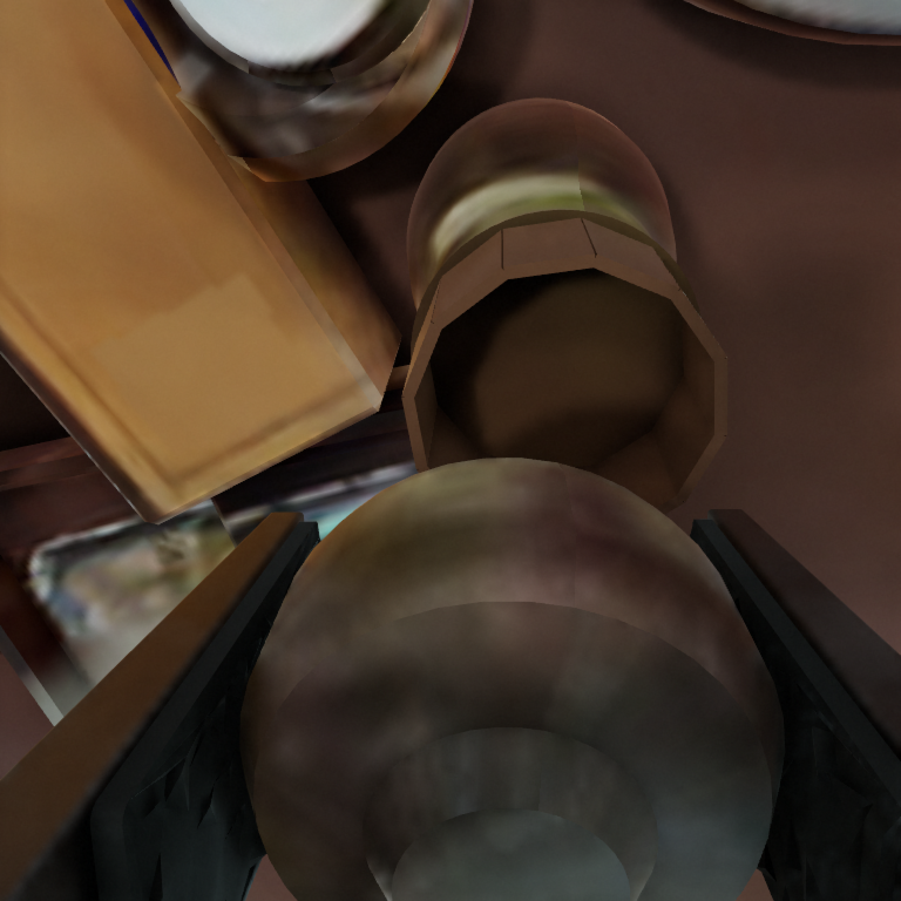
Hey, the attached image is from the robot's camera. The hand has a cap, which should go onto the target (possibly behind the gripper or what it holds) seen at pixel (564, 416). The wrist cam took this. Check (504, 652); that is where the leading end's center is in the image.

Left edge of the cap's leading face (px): (294, 663)
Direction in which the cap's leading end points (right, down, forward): [0.05, -0.38, 0.92]

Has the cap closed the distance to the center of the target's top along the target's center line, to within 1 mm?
No
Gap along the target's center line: 23.2 mm
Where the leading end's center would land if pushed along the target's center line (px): (503, 519)

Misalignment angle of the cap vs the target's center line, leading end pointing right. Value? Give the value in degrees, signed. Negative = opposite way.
-1

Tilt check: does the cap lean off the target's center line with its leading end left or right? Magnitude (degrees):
Left, 1°

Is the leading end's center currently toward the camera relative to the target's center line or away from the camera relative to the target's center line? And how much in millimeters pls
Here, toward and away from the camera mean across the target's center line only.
Away, 13.2 mm

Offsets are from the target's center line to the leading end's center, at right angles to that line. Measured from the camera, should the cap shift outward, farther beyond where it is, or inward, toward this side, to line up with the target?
Inward

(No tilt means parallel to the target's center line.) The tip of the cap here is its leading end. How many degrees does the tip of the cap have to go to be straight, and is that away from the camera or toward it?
6°, toward the camera

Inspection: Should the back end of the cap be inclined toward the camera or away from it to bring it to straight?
The back end should be inclined 6° away from the camera.
